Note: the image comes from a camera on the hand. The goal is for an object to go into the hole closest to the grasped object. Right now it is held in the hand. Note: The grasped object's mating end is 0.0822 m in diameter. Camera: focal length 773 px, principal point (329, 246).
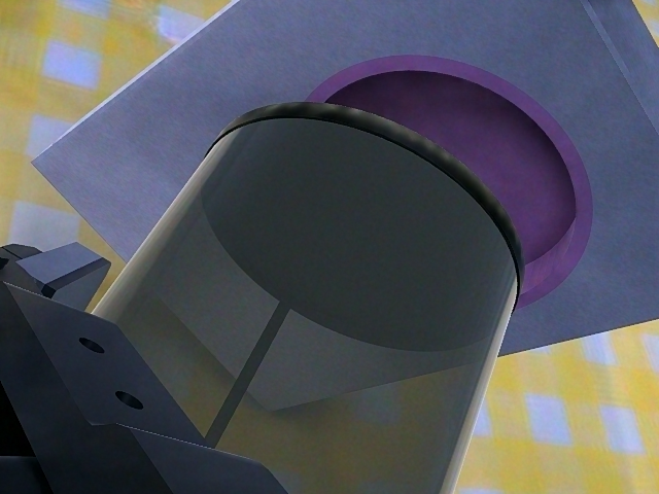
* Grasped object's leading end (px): (357, 234)
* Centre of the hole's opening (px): (427, 201)
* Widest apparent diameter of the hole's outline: 289 px
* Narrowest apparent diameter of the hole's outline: 224 px
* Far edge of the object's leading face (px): (322, 309)
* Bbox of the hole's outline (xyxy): [296, 70, 576, 306]
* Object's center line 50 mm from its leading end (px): (268, 408)
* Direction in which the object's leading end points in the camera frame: [0.39, -0.73, 0.56]
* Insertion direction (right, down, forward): [0.37, -0.62, 0.70]
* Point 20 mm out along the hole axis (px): (407, 242)
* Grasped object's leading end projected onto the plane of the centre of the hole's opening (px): (407, 144)

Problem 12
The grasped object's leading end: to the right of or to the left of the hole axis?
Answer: Left

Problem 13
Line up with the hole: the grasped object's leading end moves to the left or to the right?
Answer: Right

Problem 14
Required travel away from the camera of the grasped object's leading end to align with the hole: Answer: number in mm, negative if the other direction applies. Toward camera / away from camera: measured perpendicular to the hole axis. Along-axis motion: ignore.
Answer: +15.0

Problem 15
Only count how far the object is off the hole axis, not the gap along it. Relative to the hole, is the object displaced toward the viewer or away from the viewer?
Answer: Toward the viewer

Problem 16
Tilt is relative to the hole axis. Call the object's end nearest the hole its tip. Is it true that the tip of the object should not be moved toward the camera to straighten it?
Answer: Yes

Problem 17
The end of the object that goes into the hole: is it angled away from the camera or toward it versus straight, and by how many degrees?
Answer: Toward the camera, 10°
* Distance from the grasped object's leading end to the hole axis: 19.5 mm
